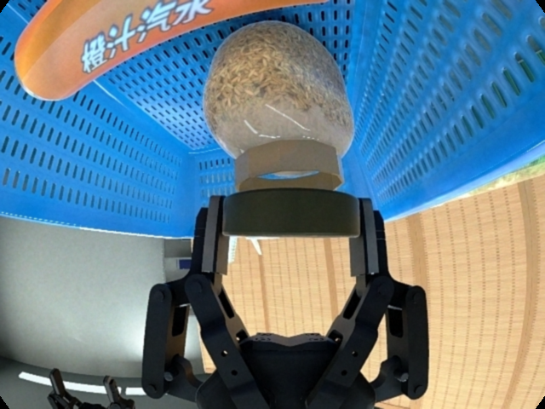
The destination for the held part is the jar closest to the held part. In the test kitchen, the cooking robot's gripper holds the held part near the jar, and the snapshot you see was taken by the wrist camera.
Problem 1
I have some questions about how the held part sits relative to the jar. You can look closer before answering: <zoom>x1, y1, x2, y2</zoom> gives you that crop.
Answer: <zoom>180, 70, 420, 310</zoom>
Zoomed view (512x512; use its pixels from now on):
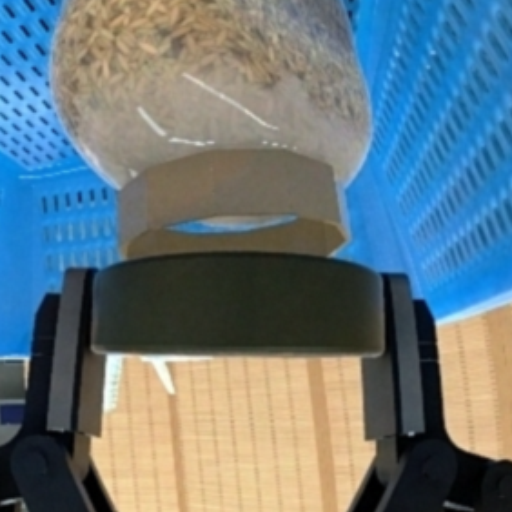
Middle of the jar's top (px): (235, 252)
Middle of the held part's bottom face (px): (238, 280)
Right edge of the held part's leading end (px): (377, 281)
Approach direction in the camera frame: [-0.06, -0.98, 0.19]
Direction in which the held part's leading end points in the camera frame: [0.02, -0.99, 0.15]
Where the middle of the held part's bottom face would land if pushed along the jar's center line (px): (235, 242)

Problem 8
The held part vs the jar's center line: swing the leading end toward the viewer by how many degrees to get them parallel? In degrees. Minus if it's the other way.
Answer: -2

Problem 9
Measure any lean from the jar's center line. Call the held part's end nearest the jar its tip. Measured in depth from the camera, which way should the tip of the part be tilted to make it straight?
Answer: Away from the camera

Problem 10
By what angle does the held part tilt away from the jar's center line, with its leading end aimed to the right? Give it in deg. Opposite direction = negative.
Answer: 5

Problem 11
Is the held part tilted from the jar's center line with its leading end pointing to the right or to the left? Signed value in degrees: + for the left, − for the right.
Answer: -5

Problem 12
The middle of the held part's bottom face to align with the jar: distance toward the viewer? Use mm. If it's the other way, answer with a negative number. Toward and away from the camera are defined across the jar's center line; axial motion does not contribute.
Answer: -8.4

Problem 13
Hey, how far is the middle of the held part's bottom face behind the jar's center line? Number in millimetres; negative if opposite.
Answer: -8.4
